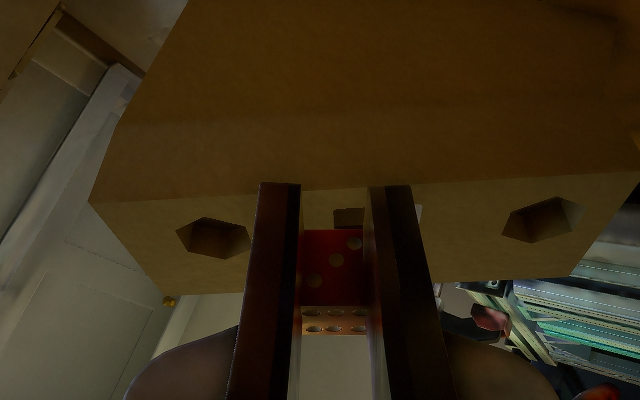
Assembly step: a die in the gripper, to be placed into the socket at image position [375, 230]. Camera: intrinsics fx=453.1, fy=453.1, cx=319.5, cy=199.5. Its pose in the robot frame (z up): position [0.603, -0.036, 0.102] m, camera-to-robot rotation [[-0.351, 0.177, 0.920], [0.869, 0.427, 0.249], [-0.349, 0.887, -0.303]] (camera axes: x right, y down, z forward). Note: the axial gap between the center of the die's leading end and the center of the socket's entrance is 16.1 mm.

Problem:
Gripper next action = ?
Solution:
Turn the die 2° counterclockwise, as seen from its back end. Shift the die 9 mm right and 20 mm to the far side. Then slide it straight in.
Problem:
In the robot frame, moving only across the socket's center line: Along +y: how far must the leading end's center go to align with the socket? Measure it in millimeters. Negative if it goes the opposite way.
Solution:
+18
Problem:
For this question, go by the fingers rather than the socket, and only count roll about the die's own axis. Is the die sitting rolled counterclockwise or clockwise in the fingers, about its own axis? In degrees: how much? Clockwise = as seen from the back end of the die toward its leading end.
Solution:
2° counterclockwise
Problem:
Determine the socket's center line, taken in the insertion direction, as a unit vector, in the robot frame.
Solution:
[0.42, -0.20, -0.88]
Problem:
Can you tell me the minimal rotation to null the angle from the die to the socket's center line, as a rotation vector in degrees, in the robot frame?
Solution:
[-1, -1, 0]
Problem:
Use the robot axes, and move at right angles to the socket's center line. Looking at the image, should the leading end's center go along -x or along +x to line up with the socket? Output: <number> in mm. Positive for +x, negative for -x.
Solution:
+12
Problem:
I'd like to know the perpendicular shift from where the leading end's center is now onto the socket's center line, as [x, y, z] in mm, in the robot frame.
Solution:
[11.8, 18.3, 1.5]
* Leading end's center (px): (333, 248)
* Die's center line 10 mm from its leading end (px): (333, 297)
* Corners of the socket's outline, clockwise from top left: (330, 209), (422, 204), (415, 249), (335, 253)
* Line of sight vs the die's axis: 59°
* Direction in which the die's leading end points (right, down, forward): [0.02, -0.80, 0.60]
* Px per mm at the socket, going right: 4.1
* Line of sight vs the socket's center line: 57°
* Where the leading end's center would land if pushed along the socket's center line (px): (331, 182)
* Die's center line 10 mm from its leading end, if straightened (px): (335, 297)
